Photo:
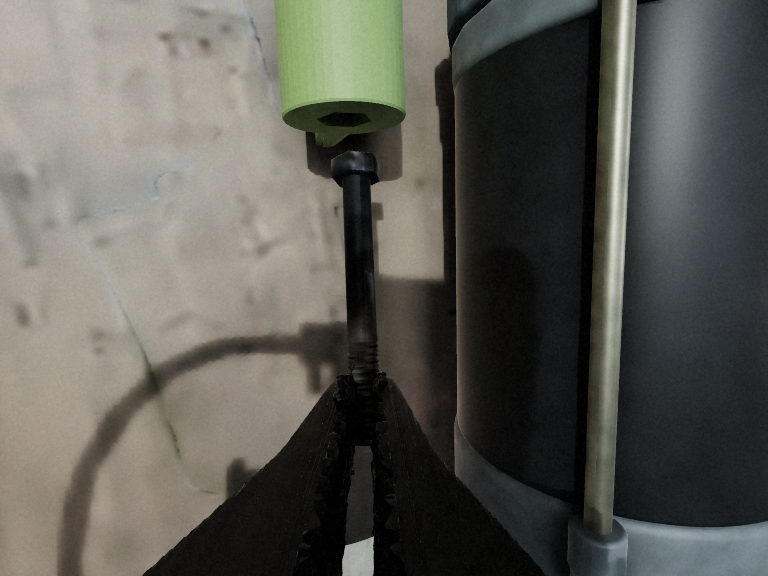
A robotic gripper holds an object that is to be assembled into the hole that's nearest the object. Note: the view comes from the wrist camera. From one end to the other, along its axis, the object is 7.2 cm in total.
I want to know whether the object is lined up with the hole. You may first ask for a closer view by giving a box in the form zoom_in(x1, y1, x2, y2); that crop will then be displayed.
zoom_in(170, 50, 500, 380)
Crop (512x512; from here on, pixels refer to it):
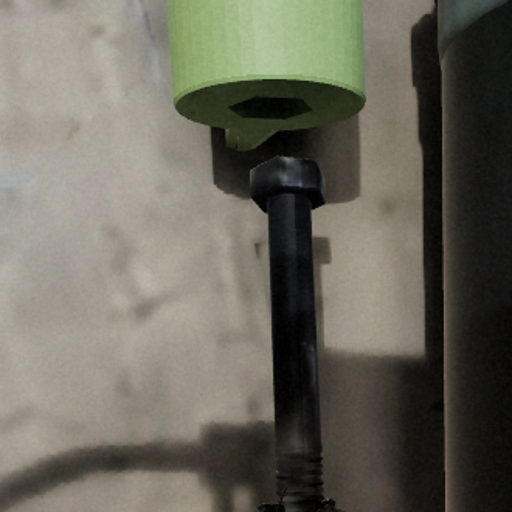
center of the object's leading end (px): (287, 172)
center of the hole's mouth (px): (271, 108)
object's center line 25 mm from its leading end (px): (293, 314)
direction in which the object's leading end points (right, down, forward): [-0.05, -0.99, 0.16]
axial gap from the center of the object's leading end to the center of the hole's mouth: 10.5 mm
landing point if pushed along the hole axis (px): (284, 108)
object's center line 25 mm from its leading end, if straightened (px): (294, 318)
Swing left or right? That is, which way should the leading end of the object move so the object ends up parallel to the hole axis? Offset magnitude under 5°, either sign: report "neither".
neither
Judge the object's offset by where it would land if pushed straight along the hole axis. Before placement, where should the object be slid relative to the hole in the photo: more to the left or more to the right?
It should be slid more to the left.
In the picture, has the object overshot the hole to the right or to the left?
It has overshot to the right.
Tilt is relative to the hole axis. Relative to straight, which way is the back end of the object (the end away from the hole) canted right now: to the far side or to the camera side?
Camera side
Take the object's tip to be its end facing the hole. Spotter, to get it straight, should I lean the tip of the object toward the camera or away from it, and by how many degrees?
Toward the camera, 16°
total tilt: 16°
